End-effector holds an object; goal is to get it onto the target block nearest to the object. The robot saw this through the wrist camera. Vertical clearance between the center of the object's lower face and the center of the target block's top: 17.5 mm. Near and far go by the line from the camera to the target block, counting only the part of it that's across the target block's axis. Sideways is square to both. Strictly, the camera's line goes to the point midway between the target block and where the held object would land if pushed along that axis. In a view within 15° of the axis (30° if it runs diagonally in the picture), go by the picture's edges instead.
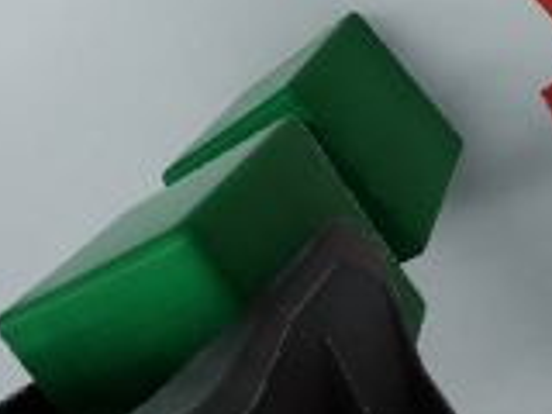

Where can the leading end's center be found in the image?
(271, 258)
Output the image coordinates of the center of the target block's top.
(282, 218)
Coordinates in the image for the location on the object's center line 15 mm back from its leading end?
(244, 296)
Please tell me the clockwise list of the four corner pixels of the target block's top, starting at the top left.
(156, 180), (283, 91), (425, 256), (281, 317)
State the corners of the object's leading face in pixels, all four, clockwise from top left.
(127, 209), (296, 109), (432, 304), (250, 375)
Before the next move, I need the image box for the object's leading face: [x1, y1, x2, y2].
[127, 109, 432, 375]
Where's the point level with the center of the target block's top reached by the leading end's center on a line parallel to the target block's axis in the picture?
(302, 211)
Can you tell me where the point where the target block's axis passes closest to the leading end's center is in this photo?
(249, 264)
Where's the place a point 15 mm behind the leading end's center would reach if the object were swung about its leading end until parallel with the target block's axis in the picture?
(239, 305)
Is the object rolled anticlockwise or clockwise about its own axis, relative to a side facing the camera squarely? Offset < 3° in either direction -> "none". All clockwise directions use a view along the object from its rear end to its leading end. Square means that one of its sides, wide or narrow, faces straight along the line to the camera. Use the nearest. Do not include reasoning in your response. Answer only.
clockwise
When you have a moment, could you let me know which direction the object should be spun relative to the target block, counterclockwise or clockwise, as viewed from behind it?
Counterclockwise
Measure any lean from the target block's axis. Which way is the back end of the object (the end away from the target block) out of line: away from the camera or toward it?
Toward it
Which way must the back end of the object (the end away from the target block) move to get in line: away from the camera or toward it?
Away from the camera
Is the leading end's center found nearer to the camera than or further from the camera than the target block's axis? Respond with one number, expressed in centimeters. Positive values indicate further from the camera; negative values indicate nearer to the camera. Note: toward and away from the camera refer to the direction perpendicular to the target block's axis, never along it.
-0.56
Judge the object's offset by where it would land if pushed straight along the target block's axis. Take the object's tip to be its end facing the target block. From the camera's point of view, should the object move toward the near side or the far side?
Toward the far side.
